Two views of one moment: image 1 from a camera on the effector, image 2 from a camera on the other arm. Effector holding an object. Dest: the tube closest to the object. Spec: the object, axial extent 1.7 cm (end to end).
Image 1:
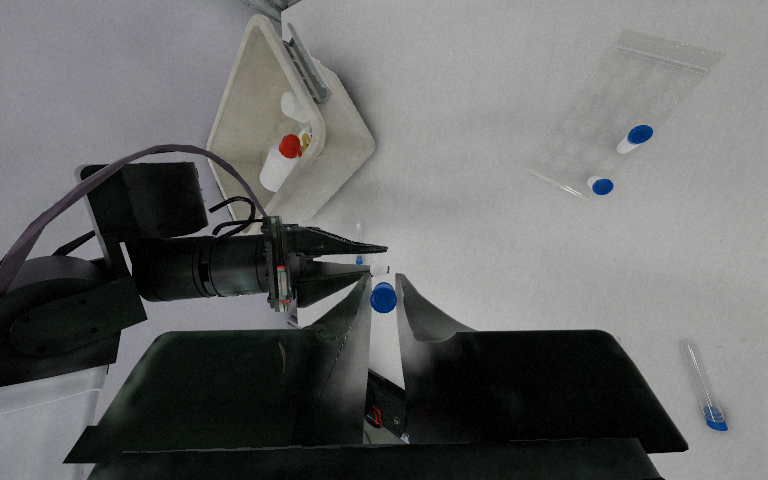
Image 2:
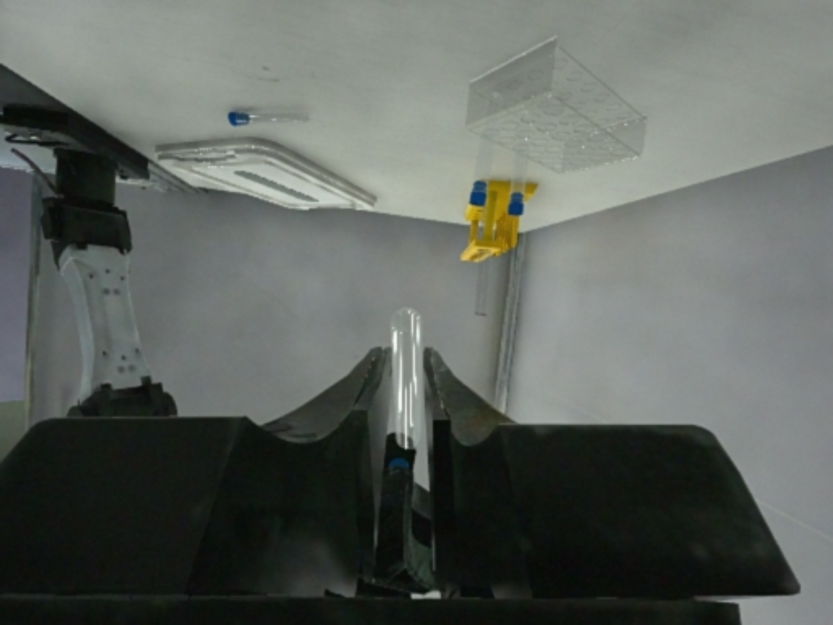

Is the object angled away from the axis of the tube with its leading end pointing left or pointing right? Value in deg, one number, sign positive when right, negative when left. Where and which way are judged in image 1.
0
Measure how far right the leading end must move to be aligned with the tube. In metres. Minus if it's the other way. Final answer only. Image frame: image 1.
-0.0041
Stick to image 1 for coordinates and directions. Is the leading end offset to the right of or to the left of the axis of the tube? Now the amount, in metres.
right, 0.0041 m
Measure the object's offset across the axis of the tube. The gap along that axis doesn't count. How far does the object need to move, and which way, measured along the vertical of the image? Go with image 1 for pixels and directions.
5.8 mm toward the top
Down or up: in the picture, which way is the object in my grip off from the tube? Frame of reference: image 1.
down
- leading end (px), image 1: [383, 291]
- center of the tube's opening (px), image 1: [378, 269]
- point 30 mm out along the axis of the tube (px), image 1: [376, 279]
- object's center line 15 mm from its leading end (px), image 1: [383, 299]
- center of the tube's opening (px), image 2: [409, 437]
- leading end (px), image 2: [398, 466]
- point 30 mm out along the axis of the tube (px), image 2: [409, 469]
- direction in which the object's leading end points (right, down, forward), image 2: [0.00, -0.77, -0.64]
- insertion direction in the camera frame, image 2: [0.00, -0.77, -0.63]
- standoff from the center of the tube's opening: 0.0336 m
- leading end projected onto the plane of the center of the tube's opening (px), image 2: [396, 430]
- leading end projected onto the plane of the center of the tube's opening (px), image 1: [384, 278]
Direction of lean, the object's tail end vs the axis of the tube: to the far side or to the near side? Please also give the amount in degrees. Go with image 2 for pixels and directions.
Unclear from this view: probably between 6° to the near side and 24° to the far side. A closer look or another angle would help.
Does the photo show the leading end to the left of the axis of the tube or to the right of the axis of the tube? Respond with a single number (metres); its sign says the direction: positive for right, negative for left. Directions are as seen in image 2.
-0.0057
